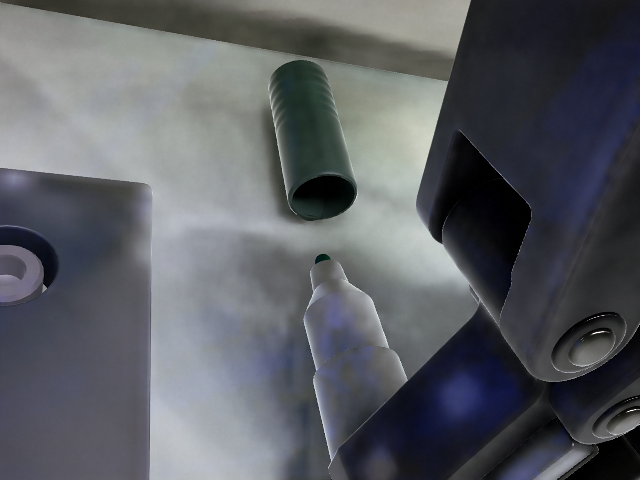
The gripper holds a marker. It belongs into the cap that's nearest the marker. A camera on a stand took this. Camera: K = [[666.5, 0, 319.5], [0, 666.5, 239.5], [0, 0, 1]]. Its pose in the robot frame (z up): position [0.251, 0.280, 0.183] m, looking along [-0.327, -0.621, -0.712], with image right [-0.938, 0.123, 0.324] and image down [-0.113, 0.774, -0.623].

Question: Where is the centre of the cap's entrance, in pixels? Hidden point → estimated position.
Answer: [323, 197]

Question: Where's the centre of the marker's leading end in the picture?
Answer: [321, 256]

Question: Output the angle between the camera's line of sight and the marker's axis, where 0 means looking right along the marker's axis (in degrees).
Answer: 50°

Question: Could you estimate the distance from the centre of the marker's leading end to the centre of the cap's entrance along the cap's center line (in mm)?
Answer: 17 mm

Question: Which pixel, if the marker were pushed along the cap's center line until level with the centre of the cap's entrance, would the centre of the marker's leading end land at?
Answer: [309, 200]

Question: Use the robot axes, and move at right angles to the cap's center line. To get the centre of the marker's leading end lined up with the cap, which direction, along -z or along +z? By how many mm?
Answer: +z, 1 mm

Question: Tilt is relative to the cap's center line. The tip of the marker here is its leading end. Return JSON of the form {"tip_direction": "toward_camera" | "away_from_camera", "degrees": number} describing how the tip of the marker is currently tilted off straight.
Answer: {"tip_direction": "away_from_camera", "degrees": 4}

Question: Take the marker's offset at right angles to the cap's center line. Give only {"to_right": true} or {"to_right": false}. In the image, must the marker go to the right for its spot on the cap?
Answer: {"to_right": true}

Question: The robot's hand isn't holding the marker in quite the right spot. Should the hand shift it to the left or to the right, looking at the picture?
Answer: It should shift it to the right.

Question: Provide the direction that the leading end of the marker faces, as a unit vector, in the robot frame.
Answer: [0.08, -0.99, -0.09]

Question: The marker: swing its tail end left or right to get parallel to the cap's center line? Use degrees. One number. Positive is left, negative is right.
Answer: 4

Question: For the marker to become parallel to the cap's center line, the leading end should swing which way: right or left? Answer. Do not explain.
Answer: Right

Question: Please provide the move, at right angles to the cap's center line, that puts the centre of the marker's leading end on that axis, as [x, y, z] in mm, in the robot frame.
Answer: [-3.0, -0.1, 1.3]

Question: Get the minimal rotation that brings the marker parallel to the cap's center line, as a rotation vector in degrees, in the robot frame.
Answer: [-5, 0, -2]
